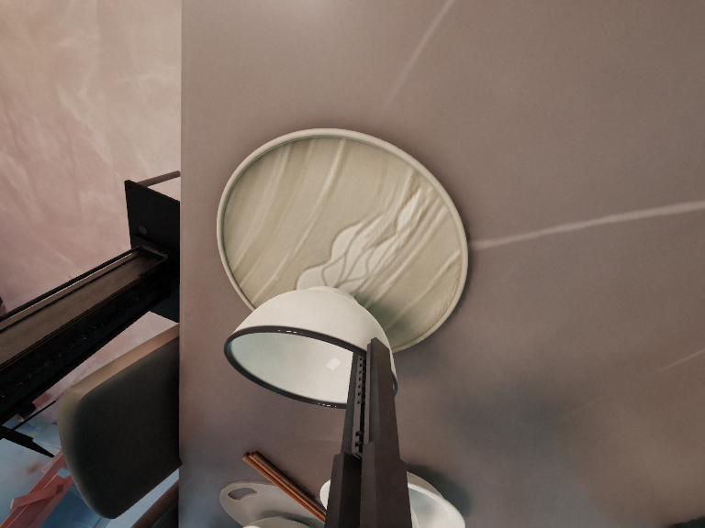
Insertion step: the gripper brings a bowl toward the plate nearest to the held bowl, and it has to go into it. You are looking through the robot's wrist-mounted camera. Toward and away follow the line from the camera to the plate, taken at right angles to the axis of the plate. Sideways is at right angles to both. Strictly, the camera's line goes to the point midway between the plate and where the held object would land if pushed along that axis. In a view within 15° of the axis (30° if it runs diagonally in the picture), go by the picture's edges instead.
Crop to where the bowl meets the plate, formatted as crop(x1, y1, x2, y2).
crop(120, 80, 520, 480)
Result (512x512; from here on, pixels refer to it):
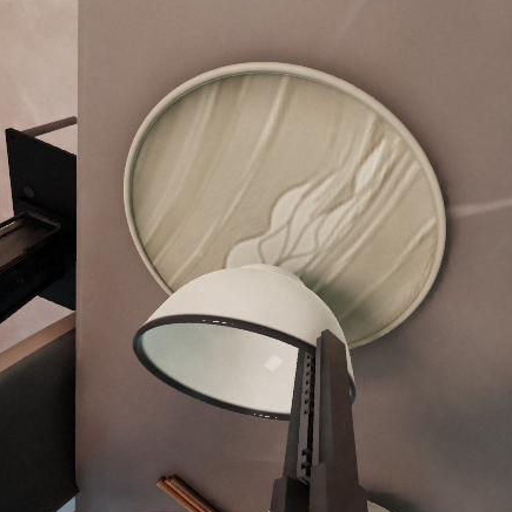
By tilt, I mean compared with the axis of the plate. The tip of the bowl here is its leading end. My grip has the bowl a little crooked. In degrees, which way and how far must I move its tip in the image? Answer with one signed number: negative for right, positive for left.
-7°
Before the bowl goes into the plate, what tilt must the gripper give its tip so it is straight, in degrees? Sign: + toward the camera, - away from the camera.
-15°
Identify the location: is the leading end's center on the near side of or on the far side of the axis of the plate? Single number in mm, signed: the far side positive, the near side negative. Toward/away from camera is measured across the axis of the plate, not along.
22.2
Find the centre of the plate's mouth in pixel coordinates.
[272, 241]
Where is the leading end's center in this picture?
[269, 287]
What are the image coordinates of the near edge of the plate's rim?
[341, 88]
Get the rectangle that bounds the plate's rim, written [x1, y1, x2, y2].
[127, 71, 439, 352]
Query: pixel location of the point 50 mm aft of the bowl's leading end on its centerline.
[247, 363]
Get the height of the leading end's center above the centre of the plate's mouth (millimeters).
15.7 mm
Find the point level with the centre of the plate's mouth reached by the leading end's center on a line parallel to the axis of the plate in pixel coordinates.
[275, 272]
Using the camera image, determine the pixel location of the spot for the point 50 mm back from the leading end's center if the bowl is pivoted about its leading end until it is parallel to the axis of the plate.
[242, 348]
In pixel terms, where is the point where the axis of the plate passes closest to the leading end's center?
[265, 254]
